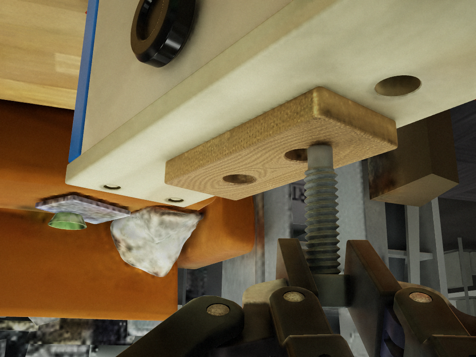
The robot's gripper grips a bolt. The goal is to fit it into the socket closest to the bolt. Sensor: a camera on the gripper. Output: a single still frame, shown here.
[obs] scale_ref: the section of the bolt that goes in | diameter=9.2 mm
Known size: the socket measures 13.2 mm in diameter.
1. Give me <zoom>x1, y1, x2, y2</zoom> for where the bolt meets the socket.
<zoom>250, 70, 430, 250</zoom>
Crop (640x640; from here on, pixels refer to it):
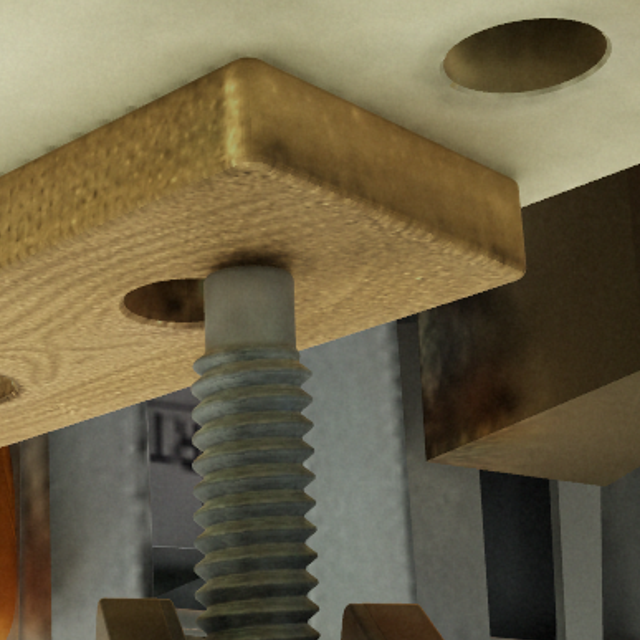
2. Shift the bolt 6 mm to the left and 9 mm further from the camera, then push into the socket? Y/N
No. Swing the bolt's rear end 7° nearer to the camera, pivoting on its leading end. Then make that move, and guide it straight in.
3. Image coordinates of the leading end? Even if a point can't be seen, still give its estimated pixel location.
(248, 274)
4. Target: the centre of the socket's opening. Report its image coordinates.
(189, 304)
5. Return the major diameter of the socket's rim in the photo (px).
133
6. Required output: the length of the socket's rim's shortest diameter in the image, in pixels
47
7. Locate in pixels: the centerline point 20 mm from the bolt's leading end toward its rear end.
(253, 483)
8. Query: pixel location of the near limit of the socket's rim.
(187, 279)
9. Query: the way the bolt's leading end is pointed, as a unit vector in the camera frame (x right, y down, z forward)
[0.01, -0.98, 0.19]
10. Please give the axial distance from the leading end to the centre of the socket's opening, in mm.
1
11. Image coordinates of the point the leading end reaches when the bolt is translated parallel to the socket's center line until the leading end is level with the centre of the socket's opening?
(248, 267)
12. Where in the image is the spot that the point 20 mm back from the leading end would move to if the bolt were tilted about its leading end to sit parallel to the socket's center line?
(257, 478)
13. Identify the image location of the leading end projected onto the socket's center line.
(189, 311)
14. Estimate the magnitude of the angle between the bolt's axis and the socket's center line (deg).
7
